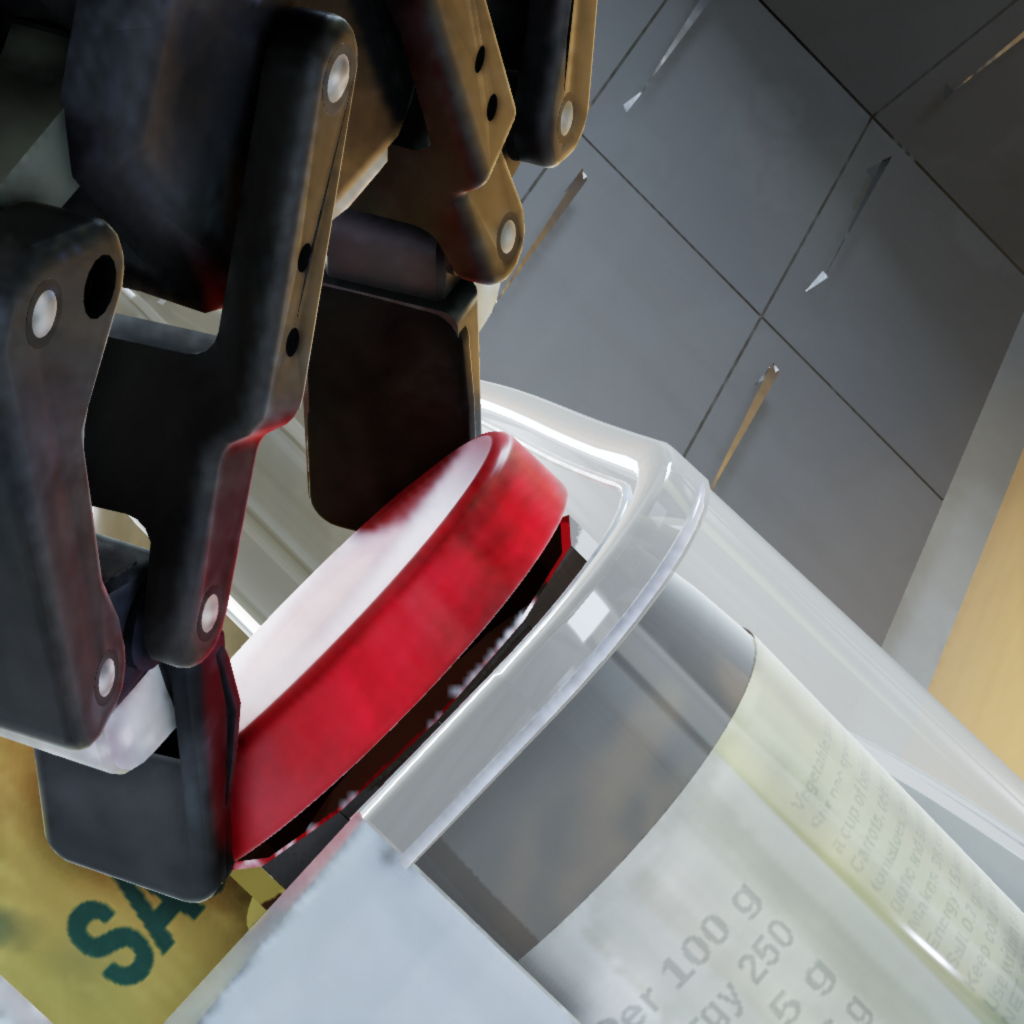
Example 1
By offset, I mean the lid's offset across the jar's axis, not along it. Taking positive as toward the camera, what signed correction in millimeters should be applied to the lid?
+4.3 mm
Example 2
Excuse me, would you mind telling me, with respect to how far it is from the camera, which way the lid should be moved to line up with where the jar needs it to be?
Nearer the camera
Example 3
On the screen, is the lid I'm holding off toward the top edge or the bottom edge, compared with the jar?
bottom
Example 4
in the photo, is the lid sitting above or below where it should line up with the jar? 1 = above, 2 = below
2
